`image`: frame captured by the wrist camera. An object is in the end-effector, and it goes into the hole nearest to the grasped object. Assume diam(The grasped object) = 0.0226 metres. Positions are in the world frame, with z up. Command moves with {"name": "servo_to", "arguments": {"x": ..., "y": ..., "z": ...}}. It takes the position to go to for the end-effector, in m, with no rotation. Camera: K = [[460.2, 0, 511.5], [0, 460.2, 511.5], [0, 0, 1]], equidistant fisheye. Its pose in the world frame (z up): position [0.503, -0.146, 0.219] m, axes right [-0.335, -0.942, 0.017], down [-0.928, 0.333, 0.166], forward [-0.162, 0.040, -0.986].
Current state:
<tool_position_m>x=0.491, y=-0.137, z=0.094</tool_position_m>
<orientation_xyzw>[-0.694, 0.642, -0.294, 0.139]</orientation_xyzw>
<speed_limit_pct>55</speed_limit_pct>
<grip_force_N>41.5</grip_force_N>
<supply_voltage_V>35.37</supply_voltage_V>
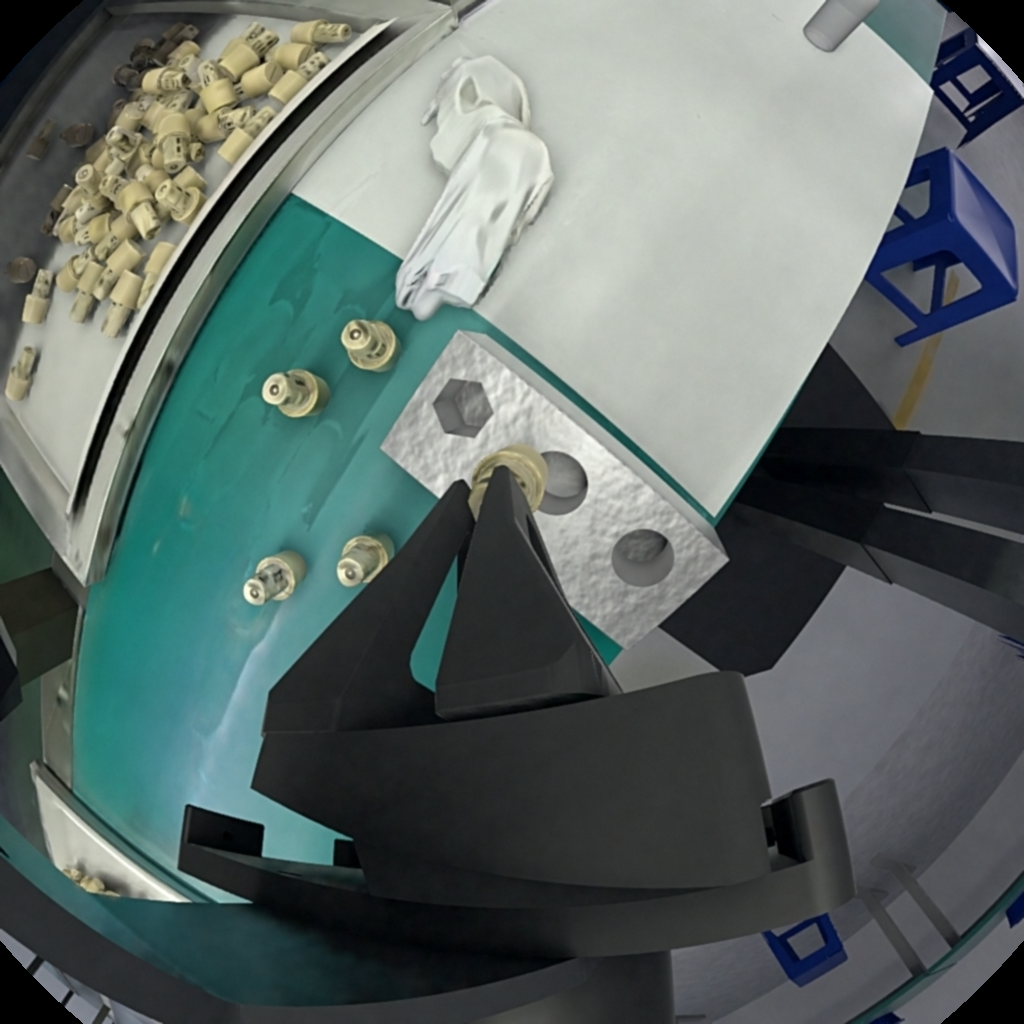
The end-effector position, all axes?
x=0.491, y=-0.137, z=0.094
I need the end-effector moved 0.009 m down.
{"name": "servo_to", "arguments": {"x": 0.491, "y": -0.137, "z": 0.085}}
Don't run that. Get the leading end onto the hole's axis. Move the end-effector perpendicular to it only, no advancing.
{"name": "servo_to", "arguments": {"x": 0.481, "y": -0.145, "z": 0.096}}
